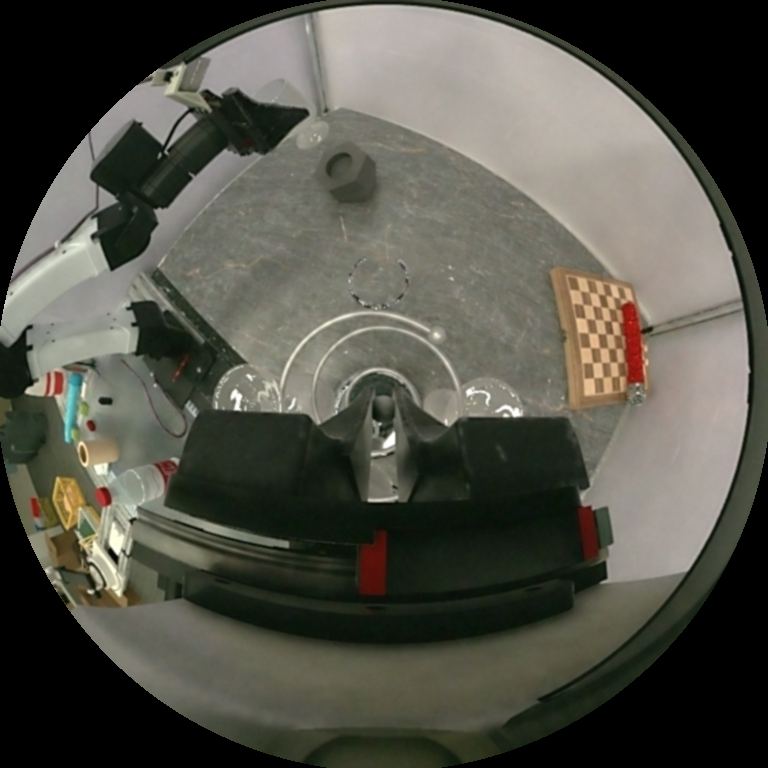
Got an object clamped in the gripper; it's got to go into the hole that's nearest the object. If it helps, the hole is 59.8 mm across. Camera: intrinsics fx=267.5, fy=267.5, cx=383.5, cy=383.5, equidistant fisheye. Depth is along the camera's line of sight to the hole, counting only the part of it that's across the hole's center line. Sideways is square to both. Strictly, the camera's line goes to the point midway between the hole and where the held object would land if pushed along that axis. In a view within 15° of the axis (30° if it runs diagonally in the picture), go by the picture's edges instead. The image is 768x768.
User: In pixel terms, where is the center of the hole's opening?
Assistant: (338, 164)
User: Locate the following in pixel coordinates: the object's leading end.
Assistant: (313, 135)
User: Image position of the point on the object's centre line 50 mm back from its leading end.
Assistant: (293, 118)
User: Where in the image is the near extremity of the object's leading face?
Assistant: (322, 141)
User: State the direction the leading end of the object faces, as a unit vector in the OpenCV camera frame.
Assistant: [0.34, -0.19, 0.92]
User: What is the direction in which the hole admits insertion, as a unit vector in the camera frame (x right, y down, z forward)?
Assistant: [0.38, -0.27, 0.89]
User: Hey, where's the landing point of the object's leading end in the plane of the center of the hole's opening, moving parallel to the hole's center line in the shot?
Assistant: (352, 165)
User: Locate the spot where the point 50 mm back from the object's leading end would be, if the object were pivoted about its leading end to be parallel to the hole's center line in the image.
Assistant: (292, 121)
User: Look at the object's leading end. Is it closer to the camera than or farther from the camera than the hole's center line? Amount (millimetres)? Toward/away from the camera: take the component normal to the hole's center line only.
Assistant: Hard to tell from this view: probably between 39.0 mm closer and 27.0 mm closer. A closer look or another angle would help.
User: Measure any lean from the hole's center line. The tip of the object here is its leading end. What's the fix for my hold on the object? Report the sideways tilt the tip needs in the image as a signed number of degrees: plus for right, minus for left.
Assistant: 5°
